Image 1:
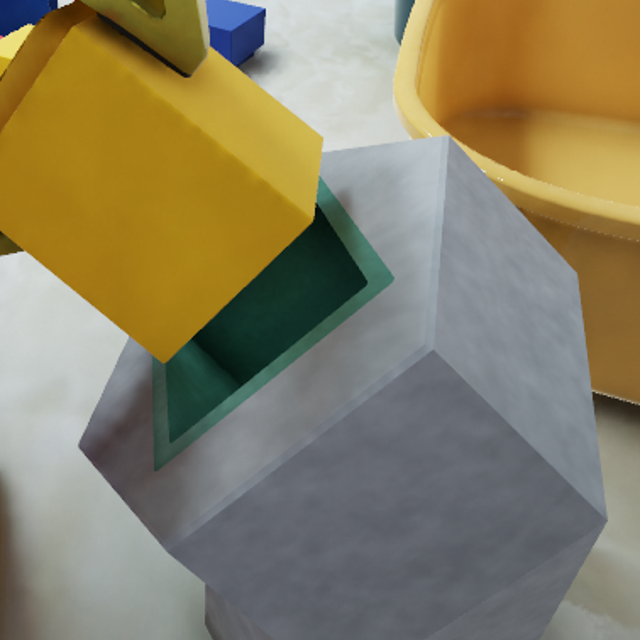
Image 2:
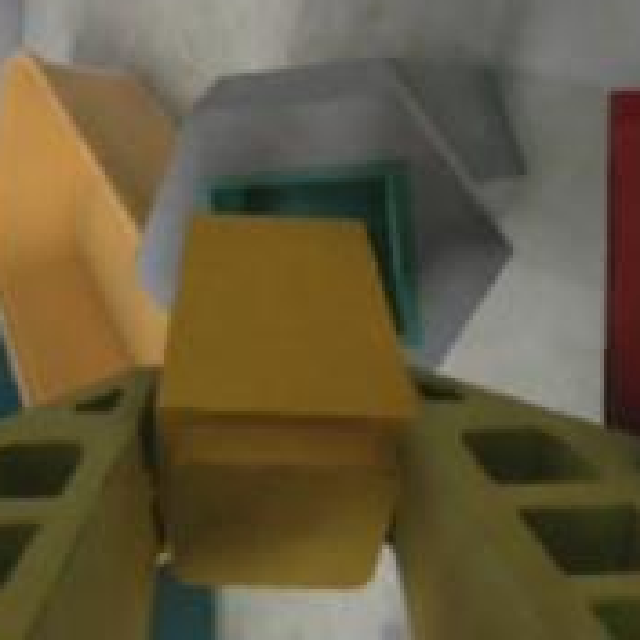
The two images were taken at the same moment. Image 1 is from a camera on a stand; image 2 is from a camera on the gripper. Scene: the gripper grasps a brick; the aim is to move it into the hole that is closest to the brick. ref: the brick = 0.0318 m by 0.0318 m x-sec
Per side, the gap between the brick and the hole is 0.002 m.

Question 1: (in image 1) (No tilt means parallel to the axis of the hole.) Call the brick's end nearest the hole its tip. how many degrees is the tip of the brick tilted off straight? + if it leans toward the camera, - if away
+12°
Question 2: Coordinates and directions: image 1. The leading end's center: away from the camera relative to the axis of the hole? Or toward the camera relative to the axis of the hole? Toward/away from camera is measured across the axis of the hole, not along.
Toward
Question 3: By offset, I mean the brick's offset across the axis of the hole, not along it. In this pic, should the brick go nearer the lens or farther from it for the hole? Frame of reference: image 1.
Farther
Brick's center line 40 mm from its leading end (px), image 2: (278, 506)
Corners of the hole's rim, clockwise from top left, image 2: (209, 189), (391, 175), (405, 335), (237, 339)
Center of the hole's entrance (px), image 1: (246, 301)
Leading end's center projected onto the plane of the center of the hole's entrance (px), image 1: (281, 274)
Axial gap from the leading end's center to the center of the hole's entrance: 7 mm
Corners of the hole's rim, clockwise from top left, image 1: (162, 313), (306, 187), (369, 283), (169, 445)
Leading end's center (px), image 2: (269, 282)
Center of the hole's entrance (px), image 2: (308, 263)
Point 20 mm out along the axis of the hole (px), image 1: (157, 218)
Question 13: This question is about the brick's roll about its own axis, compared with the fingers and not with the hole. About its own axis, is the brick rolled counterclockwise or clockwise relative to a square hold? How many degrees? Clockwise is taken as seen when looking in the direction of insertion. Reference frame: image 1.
Clockwise, 5 deg
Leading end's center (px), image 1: (249, 243)
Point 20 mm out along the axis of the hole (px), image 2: (302, 328)
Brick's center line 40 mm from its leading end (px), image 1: (46, 79)
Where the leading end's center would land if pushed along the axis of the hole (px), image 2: (273, 261)
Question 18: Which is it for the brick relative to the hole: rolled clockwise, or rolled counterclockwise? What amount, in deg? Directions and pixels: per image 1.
Clockwise, 13 deg
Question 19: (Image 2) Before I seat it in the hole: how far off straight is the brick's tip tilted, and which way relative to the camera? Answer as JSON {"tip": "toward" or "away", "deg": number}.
{"tip": "toward", "deg": 8}
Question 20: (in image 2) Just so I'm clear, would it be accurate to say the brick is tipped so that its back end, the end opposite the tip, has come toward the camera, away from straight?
No
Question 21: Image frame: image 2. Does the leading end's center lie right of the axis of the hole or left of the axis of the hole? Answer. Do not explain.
Left
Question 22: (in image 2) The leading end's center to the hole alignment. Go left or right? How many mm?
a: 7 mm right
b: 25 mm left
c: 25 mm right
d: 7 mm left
a
